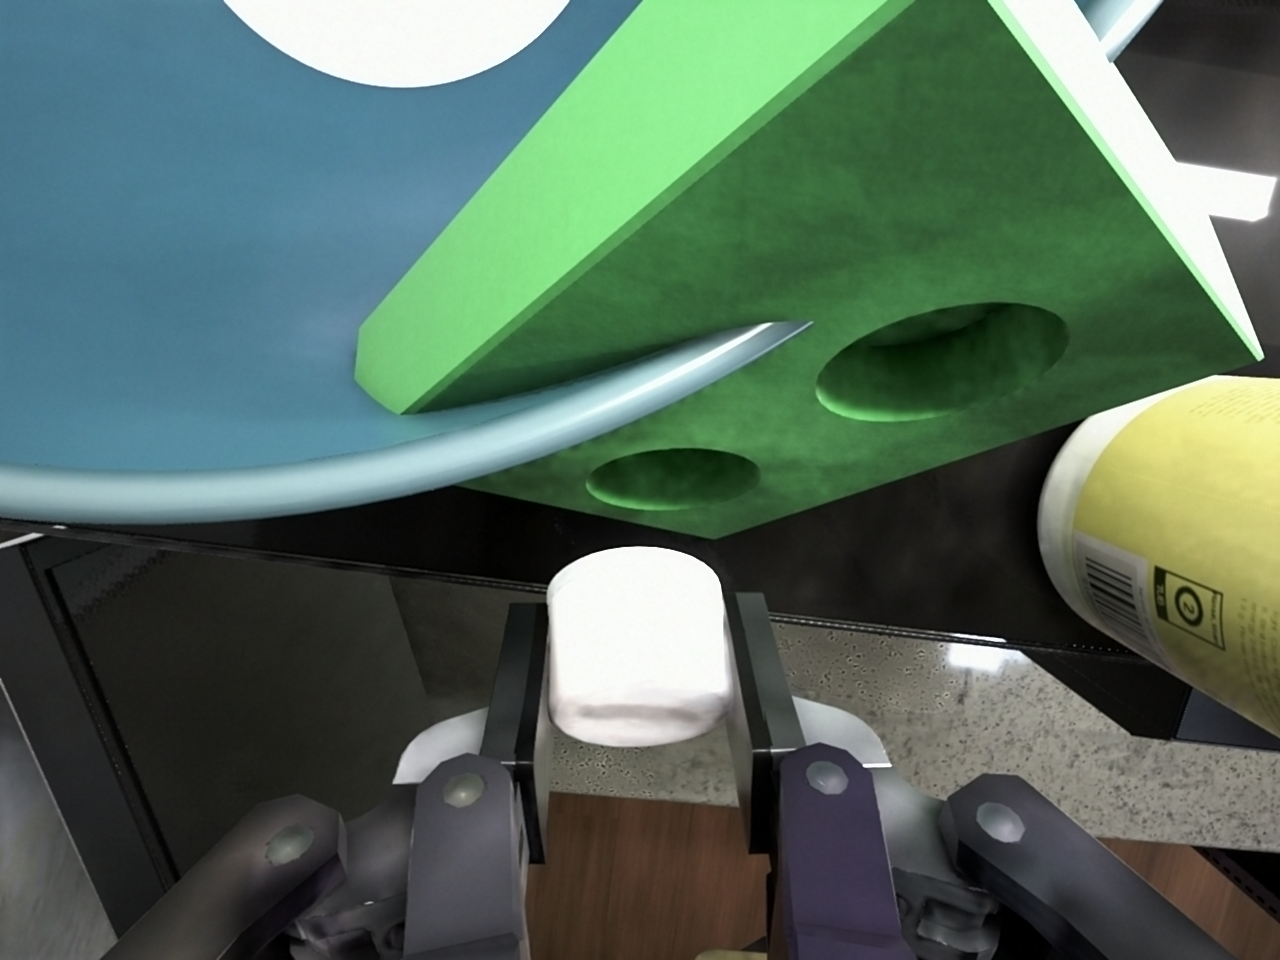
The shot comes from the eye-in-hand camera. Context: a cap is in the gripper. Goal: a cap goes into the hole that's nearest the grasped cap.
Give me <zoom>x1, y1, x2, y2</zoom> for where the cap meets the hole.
<zoom>330, 350, 800, 820</zoom>
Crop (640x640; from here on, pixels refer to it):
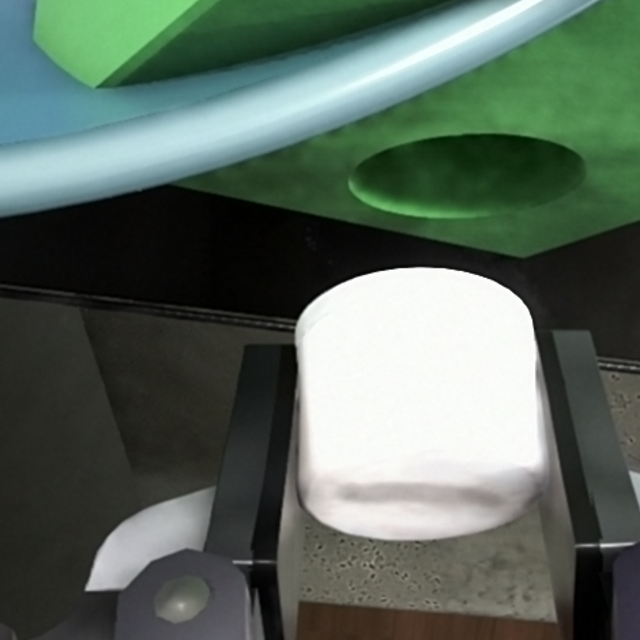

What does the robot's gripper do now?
Swing the cap's rear end 18 degrees away from the viewer, pivoting on its leading end. Shift the cap 8 mm to the right and 3 mm toward the viewer. Then push it straight in.
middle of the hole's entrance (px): (468, 180)
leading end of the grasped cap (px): (414, 332)
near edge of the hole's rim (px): (469, 133)
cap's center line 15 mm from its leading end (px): (420, 439)
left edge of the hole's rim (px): (347, 187)
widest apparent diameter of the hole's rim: 238 px
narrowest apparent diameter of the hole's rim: 83 px
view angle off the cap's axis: 61 degrees
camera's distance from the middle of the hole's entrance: 13.6 cm
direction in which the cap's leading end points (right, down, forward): [-0.05, -0.78, 0.62]
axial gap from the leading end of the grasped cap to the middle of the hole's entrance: 20 mm
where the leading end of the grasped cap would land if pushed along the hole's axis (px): (407, 190)
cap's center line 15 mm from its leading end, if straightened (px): (419, 449)
